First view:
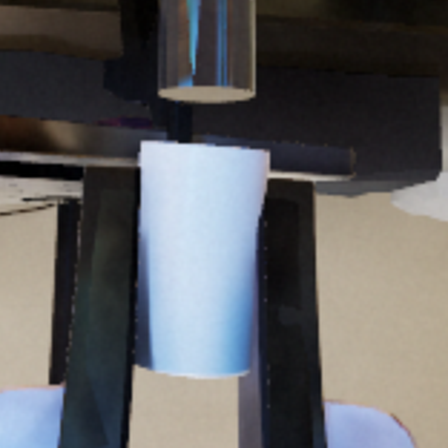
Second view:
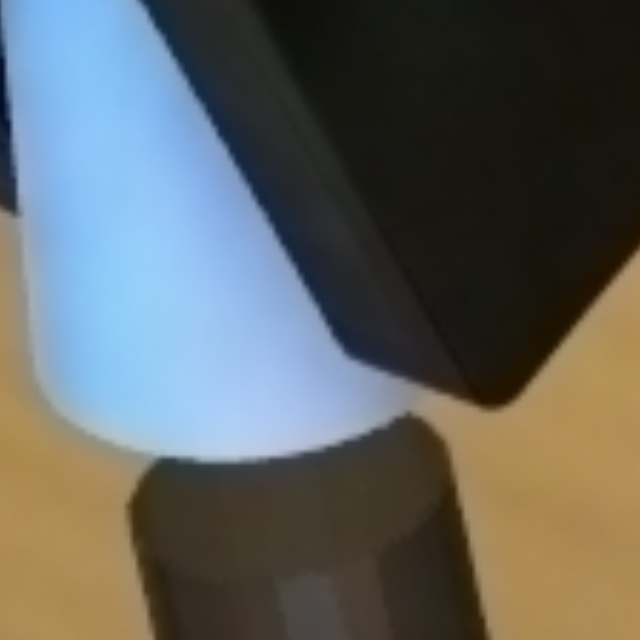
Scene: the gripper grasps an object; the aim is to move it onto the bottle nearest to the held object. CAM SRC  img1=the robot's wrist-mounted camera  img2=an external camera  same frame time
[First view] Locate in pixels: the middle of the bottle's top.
(206, 94)
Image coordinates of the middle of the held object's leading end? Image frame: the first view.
(205, 146)
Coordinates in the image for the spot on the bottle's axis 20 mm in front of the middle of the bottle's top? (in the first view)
(204, 247)
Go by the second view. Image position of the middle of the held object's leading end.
(250, 347)
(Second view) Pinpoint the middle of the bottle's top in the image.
(288, 487)
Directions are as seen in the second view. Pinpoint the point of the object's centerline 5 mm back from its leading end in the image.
(239, 240)
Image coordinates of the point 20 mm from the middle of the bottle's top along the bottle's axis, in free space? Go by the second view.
(197, 68)
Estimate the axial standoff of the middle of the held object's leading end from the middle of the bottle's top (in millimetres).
7.1 mm
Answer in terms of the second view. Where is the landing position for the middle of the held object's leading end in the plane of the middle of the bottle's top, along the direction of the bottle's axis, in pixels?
(282, 494)
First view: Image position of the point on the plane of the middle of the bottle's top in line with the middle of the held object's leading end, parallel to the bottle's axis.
(206, 94)
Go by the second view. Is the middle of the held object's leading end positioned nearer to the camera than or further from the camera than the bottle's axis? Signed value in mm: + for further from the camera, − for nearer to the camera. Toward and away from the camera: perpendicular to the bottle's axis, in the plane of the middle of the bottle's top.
-0.4
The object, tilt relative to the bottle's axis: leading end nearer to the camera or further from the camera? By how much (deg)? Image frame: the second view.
Nearer, 1 degree
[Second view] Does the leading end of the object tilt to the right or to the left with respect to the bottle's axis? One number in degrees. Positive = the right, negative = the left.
-6
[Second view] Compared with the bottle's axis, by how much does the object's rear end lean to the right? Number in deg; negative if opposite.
+6
